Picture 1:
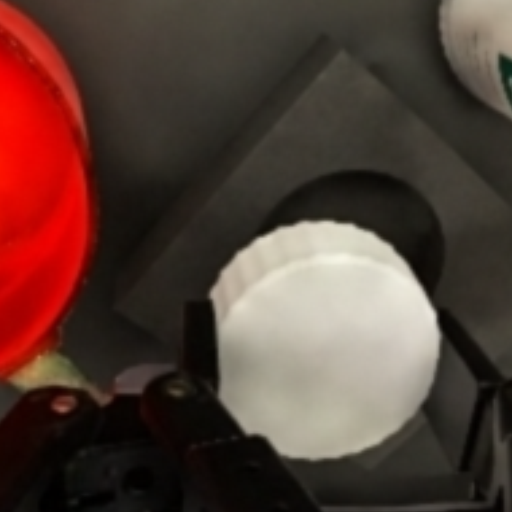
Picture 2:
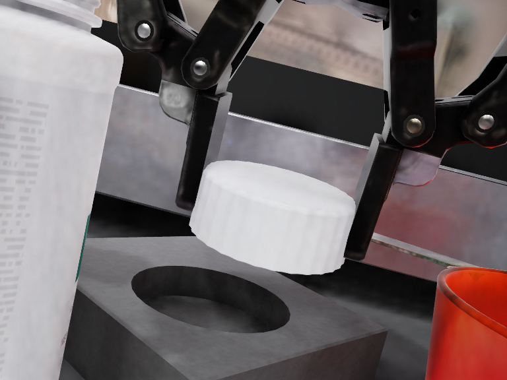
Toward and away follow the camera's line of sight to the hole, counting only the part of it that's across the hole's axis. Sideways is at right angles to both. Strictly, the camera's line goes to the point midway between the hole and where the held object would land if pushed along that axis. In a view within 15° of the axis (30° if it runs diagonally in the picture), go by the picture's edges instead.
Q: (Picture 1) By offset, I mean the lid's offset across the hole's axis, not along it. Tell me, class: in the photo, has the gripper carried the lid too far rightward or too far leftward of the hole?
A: It has carried it too far leftward.
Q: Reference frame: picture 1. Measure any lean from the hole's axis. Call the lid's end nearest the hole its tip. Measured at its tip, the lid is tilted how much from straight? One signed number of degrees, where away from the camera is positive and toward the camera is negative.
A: +5°
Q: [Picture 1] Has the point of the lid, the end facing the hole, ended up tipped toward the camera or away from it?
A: Away from it
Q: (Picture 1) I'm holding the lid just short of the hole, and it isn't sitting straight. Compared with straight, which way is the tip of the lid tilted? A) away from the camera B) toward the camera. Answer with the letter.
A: A
